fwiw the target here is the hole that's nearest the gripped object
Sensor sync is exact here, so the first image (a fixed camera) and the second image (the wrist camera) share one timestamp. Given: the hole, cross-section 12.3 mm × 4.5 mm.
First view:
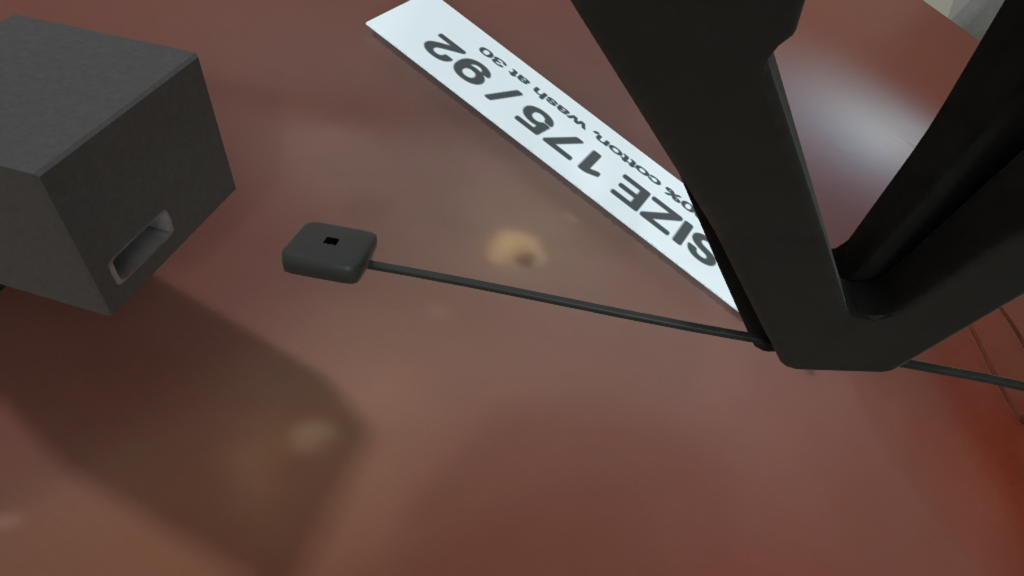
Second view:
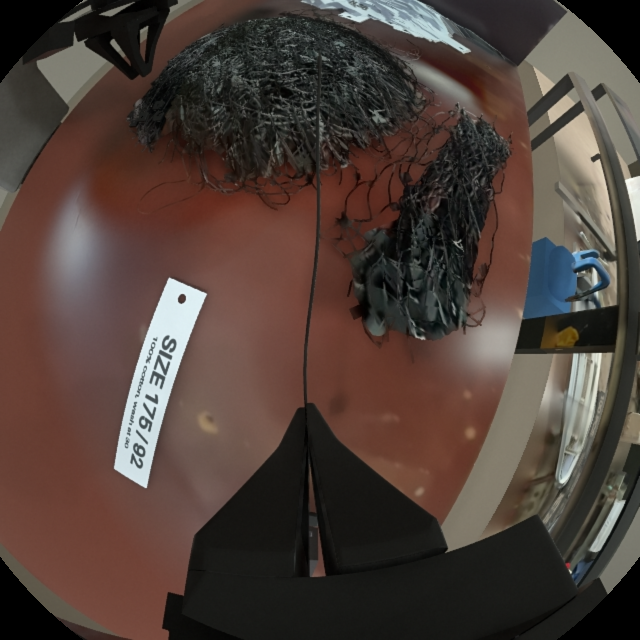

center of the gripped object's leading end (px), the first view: [292, 244]
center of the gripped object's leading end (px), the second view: [308, 524]
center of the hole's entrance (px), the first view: [142, 246]
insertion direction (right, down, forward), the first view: [-0.95, -0.24, 0.18]

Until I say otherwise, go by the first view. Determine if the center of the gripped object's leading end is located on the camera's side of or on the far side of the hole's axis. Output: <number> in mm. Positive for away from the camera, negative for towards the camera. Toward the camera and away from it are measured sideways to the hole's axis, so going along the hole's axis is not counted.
-7.6

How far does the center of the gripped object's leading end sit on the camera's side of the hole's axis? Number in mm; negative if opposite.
7.6
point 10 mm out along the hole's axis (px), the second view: [304, 526]
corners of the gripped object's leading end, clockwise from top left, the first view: [307, 217], [307, 237], [276, 272], [276, 251]
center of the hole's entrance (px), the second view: [302, 533]
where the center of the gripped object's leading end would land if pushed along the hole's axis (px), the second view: [302, 545]
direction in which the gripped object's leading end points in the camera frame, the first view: [-0.98, -0.19, 0.05]
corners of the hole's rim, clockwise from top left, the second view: [293, 529], [312, 531], [312, 536], [293, 535]
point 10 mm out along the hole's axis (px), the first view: [198, 261]
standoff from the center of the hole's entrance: 28.4 mm

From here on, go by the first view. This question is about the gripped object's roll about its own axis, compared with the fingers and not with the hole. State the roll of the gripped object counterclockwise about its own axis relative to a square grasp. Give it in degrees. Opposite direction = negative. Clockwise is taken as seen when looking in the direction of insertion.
-18
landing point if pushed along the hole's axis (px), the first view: [119, 199]

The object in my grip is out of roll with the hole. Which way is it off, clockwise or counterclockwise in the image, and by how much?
Clockwise, by 15°.

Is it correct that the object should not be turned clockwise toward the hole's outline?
Yes
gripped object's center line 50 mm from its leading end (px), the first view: [645, 313]
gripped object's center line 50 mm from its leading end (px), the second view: [308, 462]

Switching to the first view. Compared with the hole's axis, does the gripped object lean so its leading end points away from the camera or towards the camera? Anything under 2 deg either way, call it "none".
towards

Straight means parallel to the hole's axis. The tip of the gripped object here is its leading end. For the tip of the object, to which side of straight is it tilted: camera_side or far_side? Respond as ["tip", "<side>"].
["tip", "camera_side"]

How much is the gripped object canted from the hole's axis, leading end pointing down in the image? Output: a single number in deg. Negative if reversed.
4

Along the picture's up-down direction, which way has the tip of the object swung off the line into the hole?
Downward

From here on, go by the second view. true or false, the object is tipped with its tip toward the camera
true

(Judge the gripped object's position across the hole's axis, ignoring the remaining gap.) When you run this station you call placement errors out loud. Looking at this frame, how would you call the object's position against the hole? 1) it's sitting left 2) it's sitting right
2

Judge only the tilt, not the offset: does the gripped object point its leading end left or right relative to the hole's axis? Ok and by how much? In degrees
right, 8 deg

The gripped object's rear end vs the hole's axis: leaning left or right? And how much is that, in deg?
left, 8 deg
